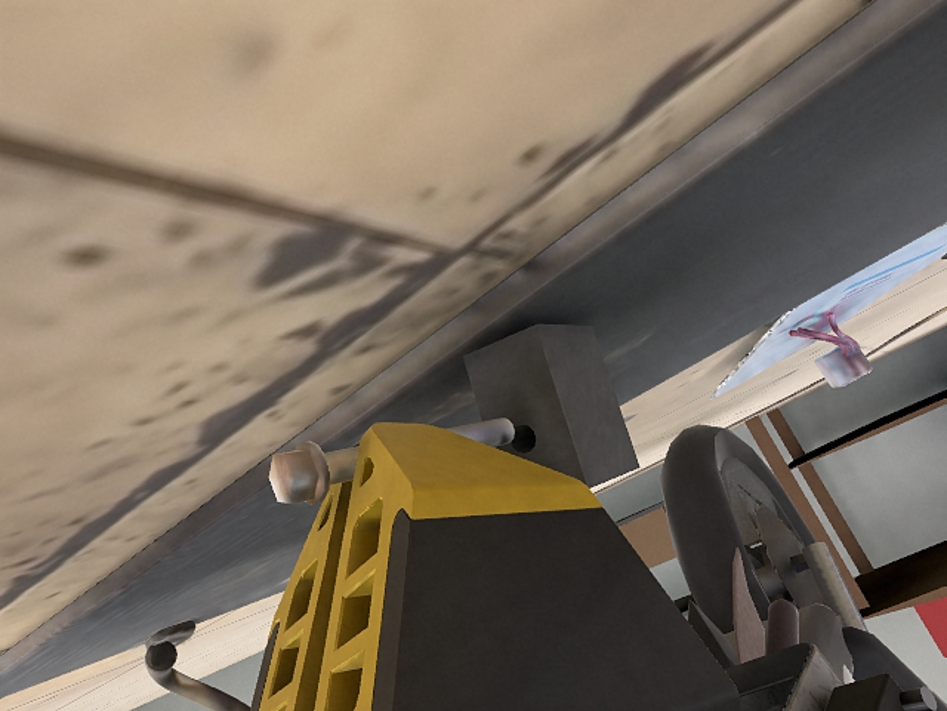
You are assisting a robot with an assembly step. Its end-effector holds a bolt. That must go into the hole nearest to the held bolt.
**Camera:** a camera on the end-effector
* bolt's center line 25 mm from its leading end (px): (413, 450)
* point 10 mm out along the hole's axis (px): (499, 444)
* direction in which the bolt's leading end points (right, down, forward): [0.74, -0.08, 0.67]
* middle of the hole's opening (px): (522, 438)
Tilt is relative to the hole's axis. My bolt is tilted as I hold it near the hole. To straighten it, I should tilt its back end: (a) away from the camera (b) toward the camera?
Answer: b
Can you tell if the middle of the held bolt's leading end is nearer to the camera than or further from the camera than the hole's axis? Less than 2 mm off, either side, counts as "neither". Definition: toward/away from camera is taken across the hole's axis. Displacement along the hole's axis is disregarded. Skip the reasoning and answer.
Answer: neither
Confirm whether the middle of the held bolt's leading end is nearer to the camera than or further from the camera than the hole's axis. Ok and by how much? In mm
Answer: 0.5 mm further
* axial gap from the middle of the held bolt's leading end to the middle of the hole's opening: 6.0 mm
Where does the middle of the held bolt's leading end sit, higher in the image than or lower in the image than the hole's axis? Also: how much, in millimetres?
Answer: 2.6 mm higher
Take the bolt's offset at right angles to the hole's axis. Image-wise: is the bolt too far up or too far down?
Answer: Too far up
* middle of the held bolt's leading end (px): (504, 430)
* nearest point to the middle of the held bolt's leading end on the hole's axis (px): (508, 442)
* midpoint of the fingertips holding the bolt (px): (388, 435)
